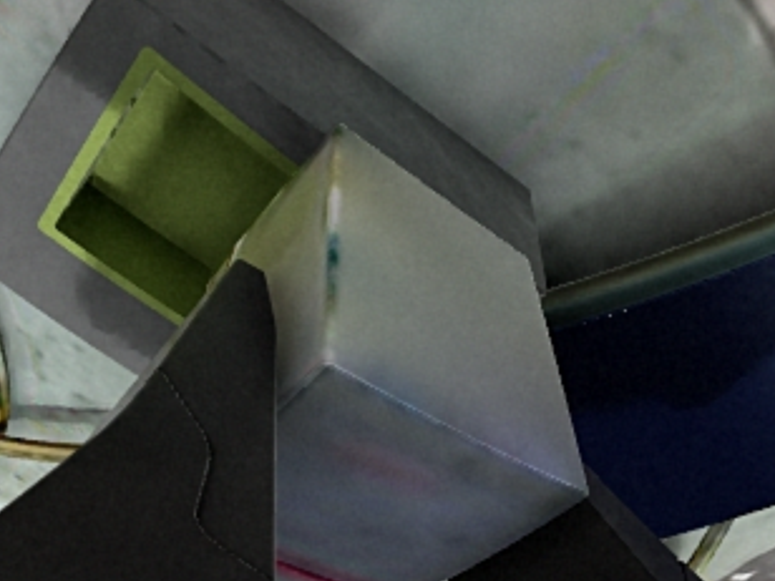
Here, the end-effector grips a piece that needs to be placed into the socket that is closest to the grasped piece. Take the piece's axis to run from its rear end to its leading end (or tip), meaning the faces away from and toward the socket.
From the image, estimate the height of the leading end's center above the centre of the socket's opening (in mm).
7.4 mm
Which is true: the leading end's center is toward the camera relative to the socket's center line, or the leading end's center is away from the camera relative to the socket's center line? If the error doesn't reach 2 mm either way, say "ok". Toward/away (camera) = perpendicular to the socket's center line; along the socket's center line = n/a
Toward
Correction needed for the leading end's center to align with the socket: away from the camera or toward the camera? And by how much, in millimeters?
Away, 8.2 mm
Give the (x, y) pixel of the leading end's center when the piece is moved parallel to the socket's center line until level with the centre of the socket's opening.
[373, 237]
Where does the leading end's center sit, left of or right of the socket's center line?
Right
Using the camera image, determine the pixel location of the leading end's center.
[369, 267]
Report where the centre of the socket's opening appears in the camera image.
[201, 230]
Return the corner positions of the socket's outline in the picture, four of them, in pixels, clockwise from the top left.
[152, 69], [381, 234], [243, 355], [44, 220]
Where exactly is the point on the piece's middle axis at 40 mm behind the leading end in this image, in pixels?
[371, 496]
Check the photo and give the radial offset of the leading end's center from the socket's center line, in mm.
27.7 mm
